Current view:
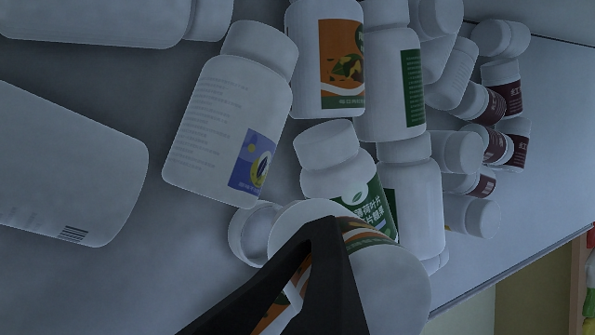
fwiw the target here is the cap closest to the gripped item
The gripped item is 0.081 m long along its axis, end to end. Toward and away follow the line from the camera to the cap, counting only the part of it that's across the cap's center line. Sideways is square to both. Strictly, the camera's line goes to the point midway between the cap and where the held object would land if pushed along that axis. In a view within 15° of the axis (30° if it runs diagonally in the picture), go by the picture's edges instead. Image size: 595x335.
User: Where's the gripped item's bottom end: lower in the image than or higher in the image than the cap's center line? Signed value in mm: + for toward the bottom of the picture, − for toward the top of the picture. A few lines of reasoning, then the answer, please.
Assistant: Leading end at (299, 229), cap at (267, 235)
Gap along the axis ≈ 29.2 mm
Pushed straight in, it lands at (271, 218)
Its miss has a component of 17.3 px toward the top of the picture
Scale that way ≈ 1.69 px/mm
Offset = 17.3 / 1.69 = 10.2 mm
=> -10.2
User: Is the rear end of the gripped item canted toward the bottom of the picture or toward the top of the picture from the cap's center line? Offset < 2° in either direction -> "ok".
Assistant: Down
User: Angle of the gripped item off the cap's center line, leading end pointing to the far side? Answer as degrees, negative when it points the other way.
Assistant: 11
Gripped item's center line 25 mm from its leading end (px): (317, 248)
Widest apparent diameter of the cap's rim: 60 px
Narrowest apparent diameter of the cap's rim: 49 px
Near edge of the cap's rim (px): (243, 226)
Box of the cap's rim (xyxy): [240, 206, 292, 265]
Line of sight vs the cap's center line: 34°
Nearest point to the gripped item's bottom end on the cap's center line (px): (295, 248)
